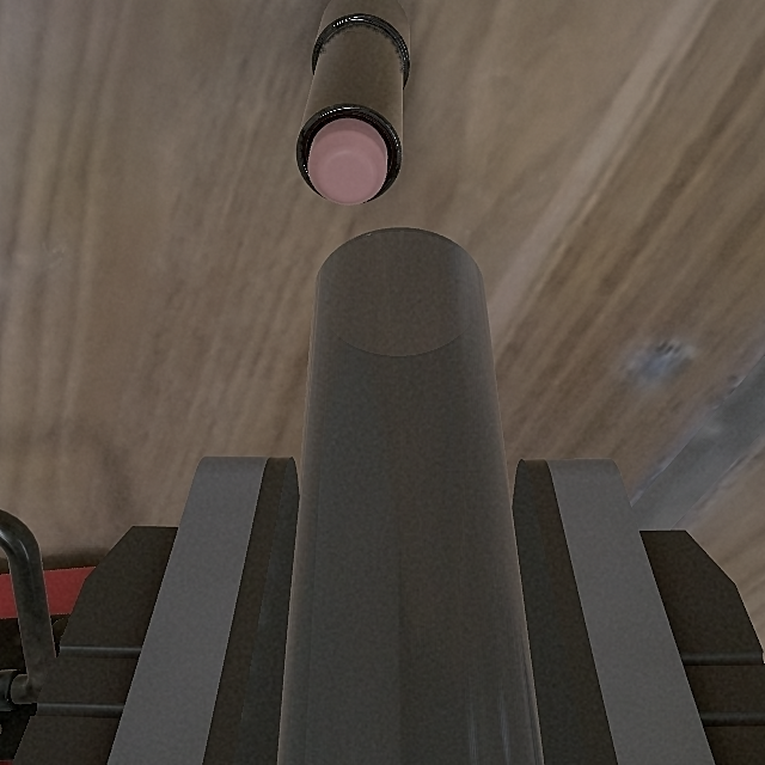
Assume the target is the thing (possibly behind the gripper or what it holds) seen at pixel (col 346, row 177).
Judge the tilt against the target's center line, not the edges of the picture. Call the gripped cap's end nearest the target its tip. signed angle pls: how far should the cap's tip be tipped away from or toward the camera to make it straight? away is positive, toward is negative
+7.4°
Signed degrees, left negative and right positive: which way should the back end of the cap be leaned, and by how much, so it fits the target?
-1.9°
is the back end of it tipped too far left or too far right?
right
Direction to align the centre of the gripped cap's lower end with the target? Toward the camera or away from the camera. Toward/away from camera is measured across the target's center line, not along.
away
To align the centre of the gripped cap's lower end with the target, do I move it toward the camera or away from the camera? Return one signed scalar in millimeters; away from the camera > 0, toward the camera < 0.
3.0
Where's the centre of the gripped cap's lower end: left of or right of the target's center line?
right
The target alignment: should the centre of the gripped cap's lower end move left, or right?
left
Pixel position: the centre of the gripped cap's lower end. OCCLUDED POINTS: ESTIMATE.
[399, 297]
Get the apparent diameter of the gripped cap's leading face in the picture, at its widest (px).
171 px
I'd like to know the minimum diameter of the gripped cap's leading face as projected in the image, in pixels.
130 px
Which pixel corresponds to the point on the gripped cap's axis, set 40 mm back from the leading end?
[406, 641]
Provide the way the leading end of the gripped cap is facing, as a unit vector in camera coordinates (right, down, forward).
[0.00, -0.73, 0.69]
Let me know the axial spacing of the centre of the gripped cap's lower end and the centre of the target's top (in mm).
34.8 mm
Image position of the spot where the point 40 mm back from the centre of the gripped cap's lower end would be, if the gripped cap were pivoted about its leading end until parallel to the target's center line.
[394, 603]
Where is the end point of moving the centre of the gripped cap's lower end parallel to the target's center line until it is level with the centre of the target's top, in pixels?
[401, 162]
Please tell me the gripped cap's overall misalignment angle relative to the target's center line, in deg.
7.7°
